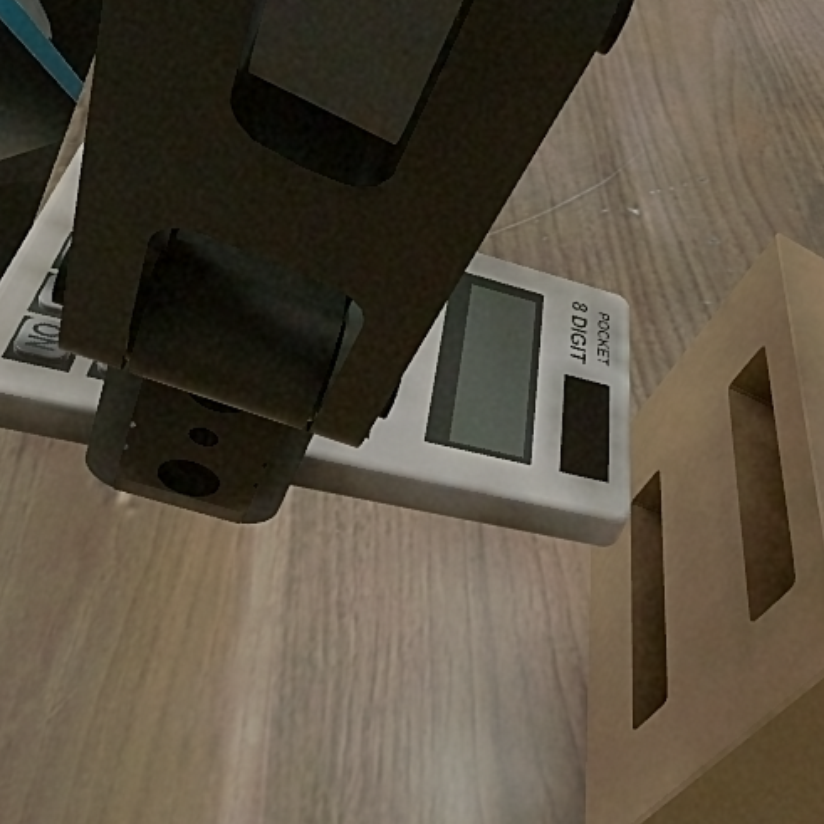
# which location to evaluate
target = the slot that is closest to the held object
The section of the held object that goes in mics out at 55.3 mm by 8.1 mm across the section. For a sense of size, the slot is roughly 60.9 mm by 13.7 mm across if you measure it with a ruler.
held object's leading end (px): [624, 414]
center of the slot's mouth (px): [758, 473]
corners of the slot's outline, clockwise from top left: [764, 342], [796, 583], [750, 625], [727, 386]
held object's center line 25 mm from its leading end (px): [475, 375]
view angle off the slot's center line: 63°
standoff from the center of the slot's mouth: 2.81 cm
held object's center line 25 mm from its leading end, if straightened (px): [484, 355]
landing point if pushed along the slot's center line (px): [759, 471]
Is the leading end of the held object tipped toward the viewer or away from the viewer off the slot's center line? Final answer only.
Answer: toward
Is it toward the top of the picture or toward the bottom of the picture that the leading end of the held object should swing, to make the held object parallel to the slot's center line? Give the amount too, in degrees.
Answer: down, 8°
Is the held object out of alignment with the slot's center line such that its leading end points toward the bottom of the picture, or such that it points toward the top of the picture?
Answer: up
